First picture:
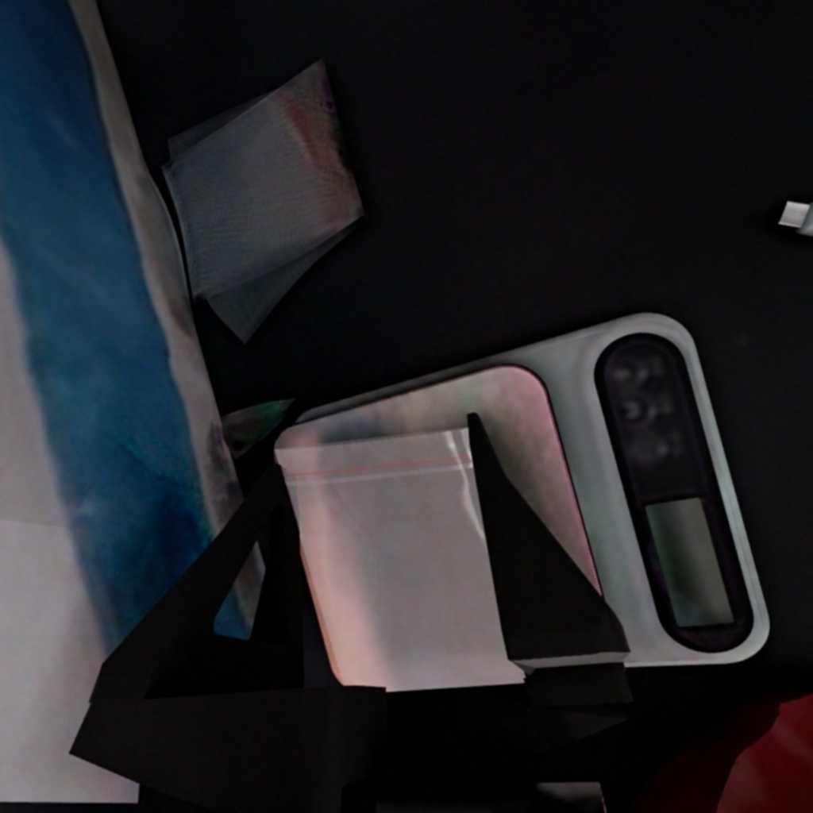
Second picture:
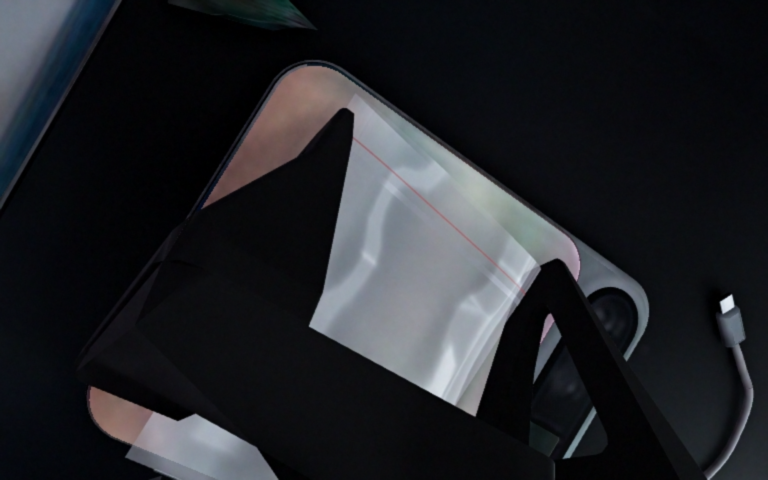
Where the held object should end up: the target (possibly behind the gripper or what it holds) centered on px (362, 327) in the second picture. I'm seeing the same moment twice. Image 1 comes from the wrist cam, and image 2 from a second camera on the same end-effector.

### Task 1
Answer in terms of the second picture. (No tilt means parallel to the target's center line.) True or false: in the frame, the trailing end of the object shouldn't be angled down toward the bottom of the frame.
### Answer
True
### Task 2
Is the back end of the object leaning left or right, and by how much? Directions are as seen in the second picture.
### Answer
Right, 2.1°
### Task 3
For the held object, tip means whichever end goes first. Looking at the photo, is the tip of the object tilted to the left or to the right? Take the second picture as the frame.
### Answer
To the left.
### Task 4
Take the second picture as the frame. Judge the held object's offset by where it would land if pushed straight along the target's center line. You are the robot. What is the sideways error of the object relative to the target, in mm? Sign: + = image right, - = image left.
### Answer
-5 mm
